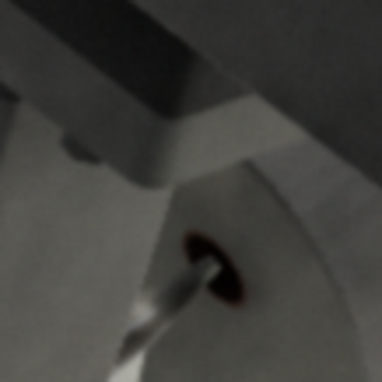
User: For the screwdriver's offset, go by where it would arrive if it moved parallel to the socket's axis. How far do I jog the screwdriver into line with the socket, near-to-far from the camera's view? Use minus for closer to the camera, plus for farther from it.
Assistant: +1.7 mm
